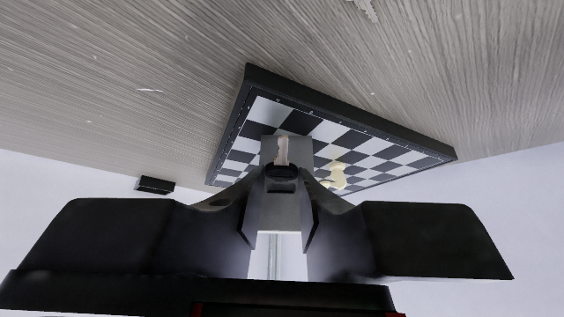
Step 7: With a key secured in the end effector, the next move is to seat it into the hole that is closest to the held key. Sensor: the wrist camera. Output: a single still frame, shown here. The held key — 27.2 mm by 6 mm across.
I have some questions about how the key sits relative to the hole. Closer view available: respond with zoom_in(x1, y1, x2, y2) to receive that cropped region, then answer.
zoom_in(230, 130, 330, 230)
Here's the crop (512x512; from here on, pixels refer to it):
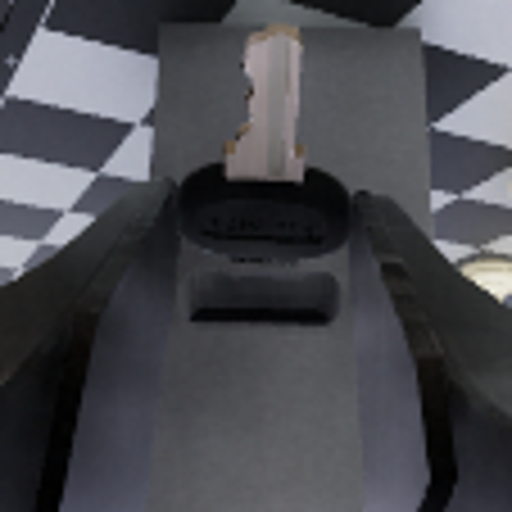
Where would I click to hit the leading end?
(263, 248)
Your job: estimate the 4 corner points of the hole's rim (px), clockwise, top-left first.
(179, 268), (340, 272), (341, 325), (176, 321)
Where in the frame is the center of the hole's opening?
(259, 296)
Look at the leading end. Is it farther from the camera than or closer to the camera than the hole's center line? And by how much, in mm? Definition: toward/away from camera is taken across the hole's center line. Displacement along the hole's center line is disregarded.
closer, 2 mm
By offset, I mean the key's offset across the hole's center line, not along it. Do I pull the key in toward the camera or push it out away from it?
Push it out away from the camera, 2 mm.
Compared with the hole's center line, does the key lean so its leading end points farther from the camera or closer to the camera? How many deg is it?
closer, 1°
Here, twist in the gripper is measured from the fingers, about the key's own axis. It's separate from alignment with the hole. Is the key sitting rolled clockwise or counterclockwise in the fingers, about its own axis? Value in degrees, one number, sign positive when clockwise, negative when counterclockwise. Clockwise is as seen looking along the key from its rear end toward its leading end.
2
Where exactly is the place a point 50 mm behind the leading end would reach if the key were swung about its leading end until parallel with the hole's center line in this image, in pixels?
(266, 105)
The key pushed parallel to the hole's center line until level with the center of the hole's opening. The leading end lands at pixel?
(261, 306)
